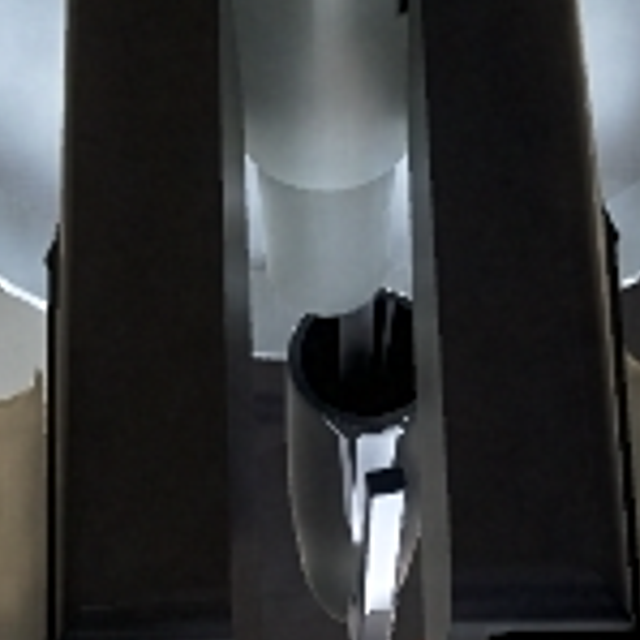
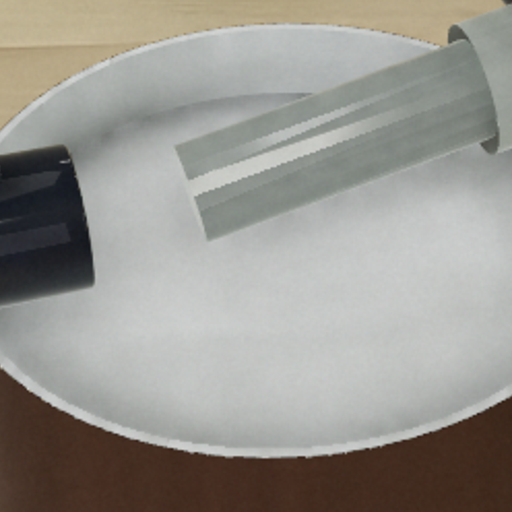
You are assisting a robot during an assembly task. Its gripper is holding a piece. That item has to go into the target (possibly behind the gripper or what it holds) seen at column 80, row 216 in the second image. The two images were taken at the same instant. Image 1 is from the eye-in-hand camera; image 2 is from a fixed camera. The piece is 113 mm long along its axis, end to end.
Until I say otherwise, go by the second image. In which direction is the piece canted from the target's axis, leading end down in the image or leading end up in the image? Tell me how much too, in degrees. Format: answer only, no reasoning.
down, 9 deg
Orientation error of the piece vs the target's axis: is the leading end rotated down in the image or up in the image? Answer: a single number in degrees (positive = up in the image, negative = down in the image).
-9
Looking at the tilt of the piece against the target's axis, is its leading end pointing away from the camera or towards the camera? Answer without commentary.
away
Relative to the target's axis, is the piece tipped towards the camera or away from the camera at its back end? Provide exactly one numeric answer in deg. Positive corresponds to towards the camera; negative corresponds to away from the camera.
6
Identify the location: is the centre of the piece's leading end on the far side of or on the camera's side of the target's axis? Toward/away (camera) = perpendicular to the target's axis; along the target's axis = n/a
far side
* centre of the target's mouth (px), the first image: [368, 354]
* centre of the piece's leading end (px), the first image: [327, 257]
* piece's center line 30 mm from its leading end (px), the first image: [325, 72]
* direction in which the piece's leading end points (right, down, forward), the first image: [-0.01, 0.39, 0.92]
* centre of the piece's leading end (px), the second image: [190, 194]
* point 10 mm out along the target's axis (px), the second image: [194, 193]
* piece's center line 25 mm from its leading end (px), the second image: [455, 96]
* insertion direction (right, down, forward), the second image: [-0.97, 0.22, -0.12]
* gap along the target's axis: 10 mm
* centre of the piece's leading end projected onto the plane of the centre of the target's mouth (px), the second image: [77, 217]
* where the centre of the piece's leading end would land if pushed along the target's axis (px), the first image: [325, 326]
